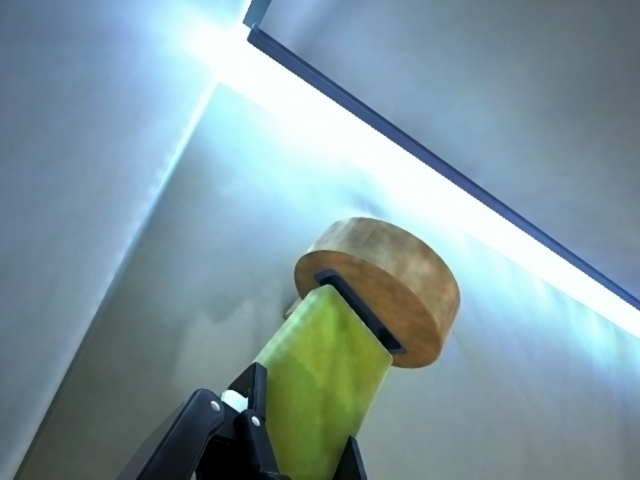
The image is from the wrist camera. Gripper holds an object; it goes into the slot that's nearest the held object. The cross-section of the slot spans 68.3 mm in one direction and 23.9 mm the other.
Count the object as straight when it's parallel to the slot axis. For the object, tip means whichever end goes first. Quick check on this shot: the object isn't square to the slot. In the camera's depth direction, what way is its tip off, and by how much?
Away from the camera, 6°
